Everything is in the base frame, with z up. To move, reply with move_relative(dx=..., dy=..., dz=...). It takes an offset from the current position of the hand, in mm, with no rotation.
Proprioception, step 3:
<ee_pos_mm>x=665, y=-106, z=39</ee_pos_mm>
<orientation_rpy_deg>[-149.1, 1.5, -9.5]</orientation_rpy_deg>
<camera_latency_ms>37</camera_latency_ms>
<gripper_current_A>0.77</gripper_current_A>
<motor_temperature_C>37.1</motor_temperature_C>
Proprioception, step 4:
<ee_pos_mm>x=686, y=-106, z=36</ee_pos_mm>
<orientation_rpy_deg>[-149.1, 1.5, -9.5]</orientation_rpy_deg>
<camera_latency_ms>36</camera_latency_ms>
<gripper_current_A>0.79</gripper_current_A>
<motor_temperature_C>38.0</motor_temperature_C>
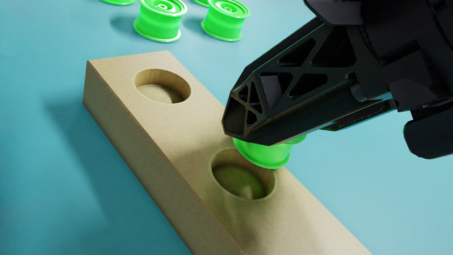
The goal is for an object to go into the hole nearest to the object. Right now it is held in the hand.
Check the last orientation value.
[-149.1, 1.5, -9.5]
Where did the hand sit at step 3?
x=665, y=-106, z=39
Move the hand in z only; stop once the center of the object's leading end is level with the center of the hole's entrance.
move_relative(dx=0, dy=0, dz=-6)
